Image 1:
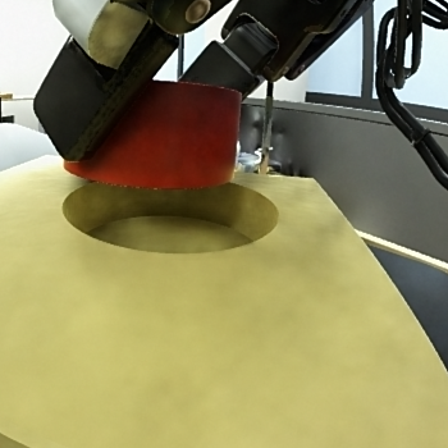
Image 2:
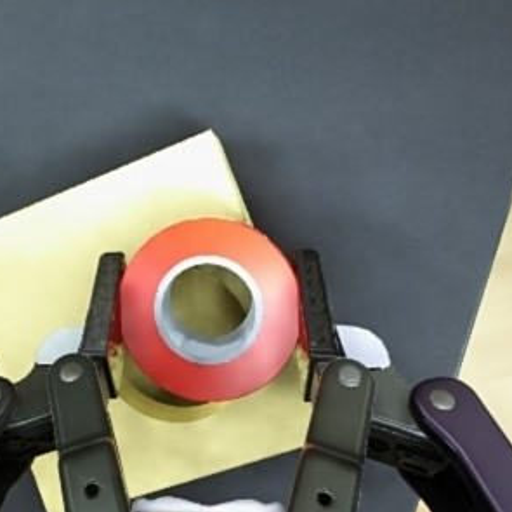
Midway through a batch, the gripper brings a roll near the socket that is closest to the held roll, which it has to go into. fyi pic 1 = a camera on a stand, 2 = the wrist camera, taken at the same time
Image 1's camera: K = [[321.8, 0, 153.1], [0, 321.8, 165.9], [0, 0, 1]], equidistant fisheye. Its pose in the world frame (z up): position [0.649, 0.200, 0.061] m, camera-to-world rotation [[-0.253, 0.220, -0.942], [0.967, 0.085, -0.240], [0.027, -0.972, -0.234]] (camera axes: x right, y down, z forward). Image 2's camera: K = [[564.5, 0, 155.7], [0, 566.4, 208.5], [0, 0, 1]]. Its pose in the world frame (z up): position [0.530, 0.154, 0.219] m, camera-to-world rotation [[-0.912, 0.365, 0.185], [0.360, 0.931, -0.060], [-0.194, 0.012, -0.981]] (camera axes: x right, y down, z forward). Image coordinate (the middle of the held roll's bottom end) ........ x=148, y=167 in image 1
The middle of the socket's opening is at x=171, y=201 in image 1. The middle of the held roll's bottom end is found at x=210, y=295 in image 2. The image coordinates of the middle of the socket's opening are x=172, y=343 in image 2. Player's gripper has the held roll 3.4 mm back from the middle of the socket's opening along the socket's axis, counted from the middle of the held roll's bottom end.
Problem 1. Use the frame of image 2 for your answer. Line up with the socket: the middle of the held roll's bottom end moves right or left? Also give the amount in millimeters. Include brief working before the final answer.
Leading end at x=210, y=295, socket at x=172, y=343
Gap along the axis ≈ 3.4 mm
Pushed straight in, it lands at x=211, y=294
Its miss has a component of 39.3 px right
Scale that way ≈ 3.01 px/mm
Offset = 39.3 / 3.01 = 13.1 mm
=> Left, 13.1 mm
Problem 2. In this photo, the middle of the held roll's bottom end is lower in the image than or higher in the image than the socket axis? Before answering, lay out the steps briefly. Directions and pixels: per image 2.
Leading end at x=210, y=295, socket at x=172, y=343
Gap along the axis ≈ 3.4 mm
Pushed straight in, it lands at x=211, y=294
Its miss has a component of 51.1 px up in the image
Scale that way ≈ 3.03 px/mm
Offset = 51.1 / 3.03 = 16.9 mm
=> Higher
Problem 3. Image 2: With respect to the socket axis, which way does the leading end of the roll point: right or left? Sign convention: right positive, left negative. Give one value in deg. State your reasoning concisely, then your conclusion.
Leading end at x=210, y=295
20 mm back along its center line: x=208, y=307
If it were straight, that would be at x=204, y=307
The difference has a component of 4.6 px right
At about 3.49 px/mm, that's 4.6 / 3.49 = 1.3 mm
Its back end leans asin(1.3 / 20) = 4° that way, so its leading end points left
=> -4
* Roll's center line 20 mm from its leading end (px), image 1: x=153, y=101
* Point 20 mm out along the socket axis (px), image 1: x=174, y=119
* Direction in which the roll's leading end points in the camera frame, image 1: [-0.07, 0.98, 0.18]
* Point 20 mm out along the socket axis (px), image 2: x=161, y=360
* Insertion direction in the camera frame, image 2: [0.19, -0.01, 0.98]
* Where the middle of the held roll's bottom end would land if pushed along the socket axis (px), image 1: x=148, y=178
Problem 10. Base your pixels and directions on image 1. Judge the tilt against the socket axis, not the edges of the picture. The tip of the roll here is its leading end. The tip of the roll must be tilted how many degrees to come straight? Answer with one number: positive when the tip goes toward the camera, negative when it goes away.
-3°
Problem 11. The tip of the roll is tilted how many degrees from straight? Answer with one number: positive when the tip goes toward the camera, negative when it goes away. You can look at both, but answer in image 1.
+3°
